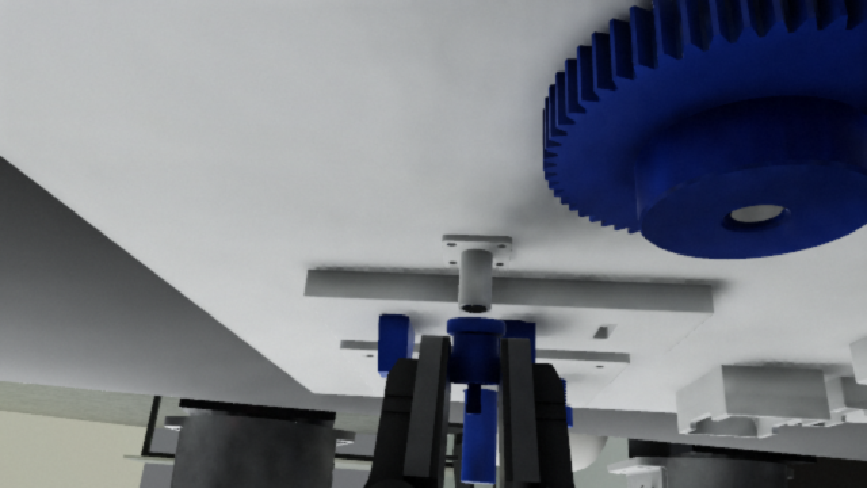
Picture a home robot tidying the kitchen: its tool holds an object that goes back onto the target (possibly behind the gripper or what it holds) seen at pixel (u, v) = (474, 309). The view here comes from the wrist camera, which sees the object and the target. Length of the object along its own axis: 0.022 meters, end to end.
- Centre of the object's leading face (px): x=476, y=320
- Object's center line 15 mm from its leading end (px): x=474, y=382
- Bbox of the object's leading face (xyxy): [446, 316, 505, 324]
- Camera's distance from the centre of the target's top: 16.0 cm
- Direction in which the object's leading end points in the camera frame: [0.04, -0.97, 0.25]
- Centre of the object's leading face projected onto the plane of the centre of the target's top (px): x=476, y=309
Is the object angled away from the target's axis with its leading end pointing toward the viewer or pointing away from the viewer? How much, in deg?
8.7° toward
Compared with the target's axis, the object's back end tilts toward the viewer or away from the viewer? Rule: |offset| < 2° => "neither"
Away
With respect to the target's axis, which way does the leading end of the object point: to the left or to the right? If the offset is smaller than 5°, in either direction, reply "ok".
ok
